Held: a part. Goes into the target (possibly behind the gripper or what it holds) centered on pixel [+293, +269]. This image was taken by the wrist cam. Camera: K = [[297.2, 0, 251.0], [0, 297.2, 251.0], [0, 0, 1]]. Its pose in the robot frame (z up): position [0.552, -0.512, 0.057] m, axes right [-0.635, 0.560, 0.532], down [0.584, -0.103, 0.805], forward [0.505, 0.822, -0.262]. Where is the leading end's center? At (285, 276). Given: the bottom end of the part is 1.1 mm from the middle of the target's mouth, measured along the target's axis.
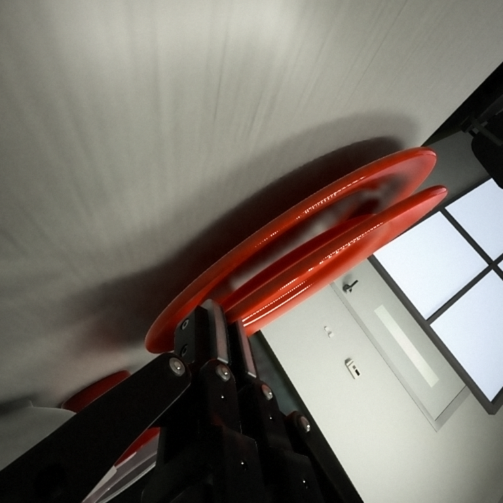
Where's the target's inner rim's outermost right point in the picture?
(417, 185)
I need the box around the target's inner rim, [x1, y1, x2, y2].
[156, 160, 428, 350]
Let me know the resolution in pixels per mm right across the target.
1.2
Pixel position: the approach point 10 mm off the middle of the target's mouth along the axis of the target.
(300, 278)
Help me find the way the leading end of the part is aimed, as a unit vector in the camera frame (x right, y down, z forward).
[-0.53, -0.81, 0.26]
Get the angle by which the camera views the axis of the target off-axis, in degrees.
82°
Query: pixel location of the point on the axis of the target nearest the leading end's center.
(294, 270)
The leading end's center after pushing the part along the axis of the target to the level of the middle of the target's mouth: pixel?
(284, 275)
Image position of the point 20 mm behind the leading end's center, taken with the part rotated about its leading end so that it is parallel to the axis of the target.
(298, 296)
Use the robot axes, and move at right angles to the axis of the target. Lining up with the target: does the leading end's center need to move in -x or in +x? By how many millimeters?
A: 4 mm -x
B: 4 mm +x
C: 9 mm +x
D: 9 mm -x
D
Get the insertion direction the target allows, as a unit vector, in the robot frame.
[0.00, 0.00, -1.00]
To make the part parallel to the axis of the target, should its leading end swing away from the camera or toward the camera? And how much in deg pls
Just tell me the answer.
0°
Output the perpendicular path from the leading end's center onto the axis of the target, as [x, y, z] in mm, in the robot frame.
[-8.7, 3.8, 0.0]
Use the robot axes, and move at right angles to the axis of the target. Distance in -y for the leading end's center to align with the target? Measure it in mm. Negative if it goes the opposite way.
-4
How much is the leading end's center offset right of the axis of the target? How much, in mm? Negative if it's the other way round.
-9
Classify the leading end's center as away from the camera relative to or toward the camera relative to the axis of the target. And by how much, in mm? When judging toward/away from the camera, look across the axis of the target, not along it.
Can't tell exactly from this view: somewhere between 18 mm toward and 8 mm away. A closer look or another angle would help.
